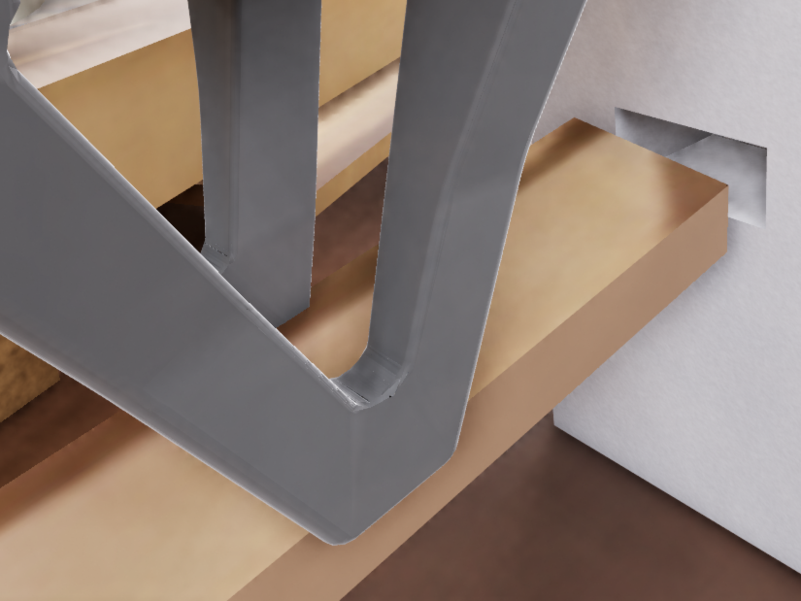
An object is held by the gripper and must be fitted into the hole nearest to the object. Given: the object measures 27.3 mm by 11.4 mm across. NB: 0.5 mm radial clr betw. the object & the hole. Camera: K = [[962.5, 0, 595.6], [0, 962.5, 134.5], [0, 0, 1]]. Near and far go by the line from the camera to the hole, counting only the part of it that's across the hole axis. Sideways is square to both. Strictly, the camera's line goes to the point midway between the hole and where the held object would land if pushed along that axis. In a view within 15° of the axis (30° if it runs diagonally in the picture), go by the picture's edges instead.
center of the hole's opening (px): (686, 165)
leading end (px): (647, 182)
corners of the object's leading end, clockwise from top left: (574, 117), (728, 185), (727, 252), (579, 179)
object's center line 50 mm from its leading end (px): (361, 399)
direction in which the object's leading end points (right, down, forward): [0.66, -0.45, 0.60]
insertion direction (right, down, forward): [0.69, -0.29, 0.66]
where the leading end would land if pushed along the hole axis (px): (688, 162)
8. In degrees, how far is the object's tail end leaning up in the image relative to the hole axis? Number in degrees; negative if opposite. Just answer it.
-9
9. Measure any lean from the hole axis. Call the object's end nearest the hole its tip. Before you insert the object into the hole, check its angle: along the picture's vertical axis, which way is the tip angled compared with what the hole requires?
Up
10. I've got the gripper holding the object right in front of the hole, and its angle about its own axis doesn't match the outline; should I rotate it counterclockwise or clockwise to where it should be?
Rotate it 8° counterclockwise.
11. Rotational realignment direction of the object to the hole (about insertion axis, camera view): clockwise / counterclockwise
counterclockwise
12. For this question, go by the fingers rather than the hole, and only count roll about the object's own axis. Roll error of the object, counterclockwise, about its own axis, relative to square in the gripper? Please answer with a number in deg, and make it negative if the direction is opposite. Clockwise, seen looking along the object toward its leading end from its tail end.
-7
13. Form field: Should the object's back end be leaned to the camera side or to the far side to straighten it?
The back end should be leaned 5° to the camera side.
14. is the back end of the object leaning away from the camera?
yes
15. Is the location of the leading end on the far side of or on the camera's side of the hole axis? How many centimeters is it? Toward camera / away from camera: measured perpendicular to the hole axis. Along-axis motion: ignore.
camera's side, 0.06 cm
